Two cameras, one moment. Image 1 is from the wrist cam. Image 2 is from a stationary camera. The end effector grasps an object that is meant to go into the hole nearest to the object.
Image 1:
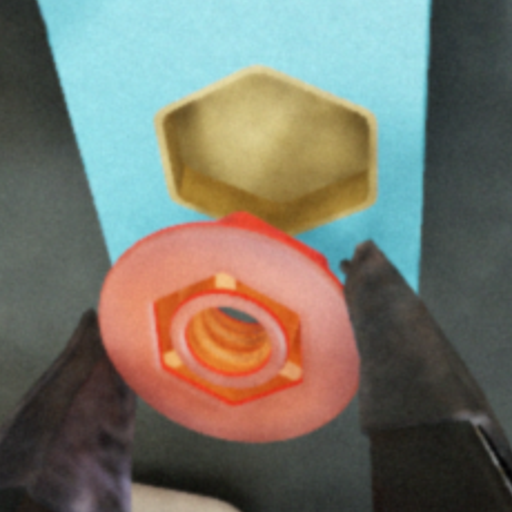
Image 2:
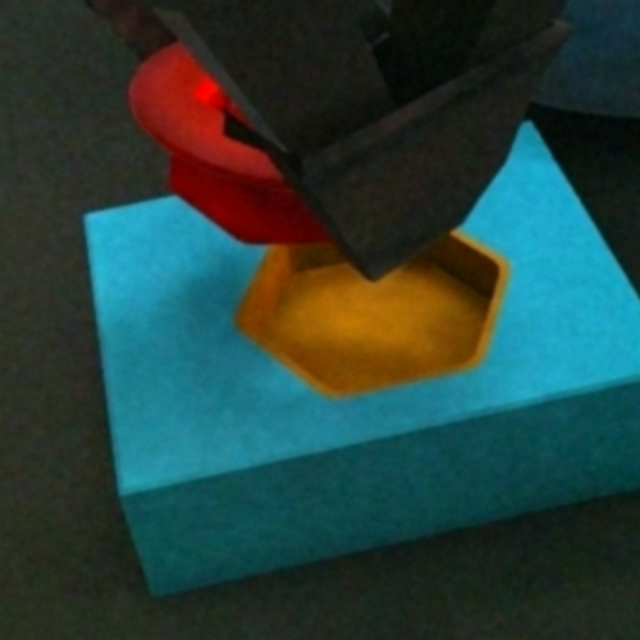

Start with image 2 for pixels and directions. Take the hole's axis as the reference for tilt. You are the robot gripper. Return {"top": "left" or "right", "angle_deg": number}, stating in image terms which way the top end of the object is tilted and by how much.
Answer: {"top": "right", "angle_deg": 13}
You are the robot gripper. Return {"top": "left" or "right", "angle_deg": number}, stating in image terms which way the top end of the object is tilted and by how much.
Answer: {"top": "right", "angle_deg": 13}
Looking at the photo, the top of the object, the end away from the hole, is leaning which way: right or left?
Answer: right
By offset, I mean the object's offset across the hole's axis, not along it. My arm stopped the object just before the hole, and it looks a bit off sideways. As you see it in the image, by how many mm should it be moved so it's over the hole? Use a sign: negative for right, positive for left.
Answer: -9 mm
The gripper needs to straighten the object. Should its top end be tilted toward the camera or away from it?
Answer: toward
